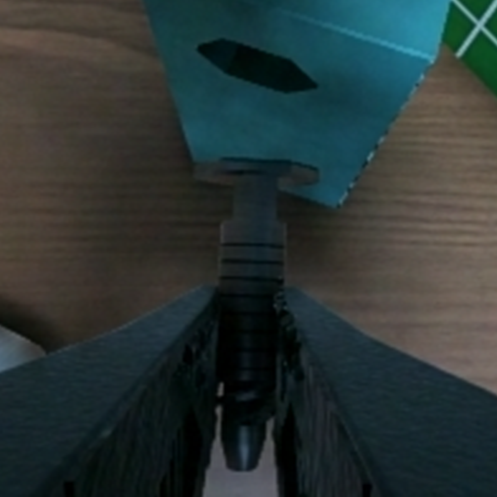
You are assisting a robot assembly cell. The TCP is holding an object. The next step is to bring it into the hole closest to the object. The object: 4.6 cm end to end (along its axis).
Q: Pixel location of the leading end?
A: (257, 164)
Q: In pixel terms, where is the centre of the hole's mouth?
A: (256, 67)
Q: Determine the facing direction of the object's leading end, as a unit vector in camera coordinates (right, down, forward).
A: [0.03, -0.96, 0.27]
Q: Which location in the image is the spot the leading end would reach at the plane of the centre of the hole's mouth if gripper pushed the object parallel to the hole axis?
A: (288, 78)
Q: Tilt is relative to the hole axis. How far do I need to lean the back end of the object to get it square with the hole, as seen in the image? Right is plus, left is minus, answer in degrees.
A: -16.8°
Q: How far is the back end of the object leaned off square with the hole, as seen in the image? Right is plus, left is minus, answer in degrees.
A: 16.8°
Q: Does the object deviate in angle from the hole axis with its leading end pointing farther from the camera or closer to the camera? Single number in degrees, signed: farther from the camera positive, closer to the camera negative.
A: -3.9
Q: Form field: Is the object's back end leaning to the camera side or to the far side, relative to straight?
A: The back end leans 3.9° to the far side.
